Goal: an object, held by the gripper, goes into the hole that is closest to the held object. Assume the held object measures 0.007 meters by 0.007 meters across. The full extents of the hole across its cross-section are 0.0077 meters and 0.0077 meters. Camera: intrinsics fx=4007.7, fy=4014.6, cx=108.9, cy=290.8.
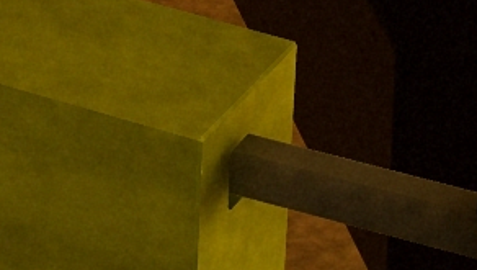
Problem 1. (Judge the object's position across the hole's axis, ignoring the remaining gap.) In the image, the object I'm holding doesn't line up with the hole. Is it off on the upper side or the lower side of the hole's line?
upper

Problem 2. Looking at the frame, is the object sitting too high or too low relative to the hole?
Too high

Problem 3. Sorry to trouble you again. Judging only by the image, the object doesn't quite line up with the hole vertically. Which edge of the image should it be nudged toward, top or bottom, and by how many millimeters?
Bottom, 1.9 mm

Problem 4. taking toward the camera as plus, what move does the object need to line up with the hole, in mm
-5.7 mm

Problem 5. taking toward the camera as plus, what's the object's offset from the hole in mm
+5.7 mm
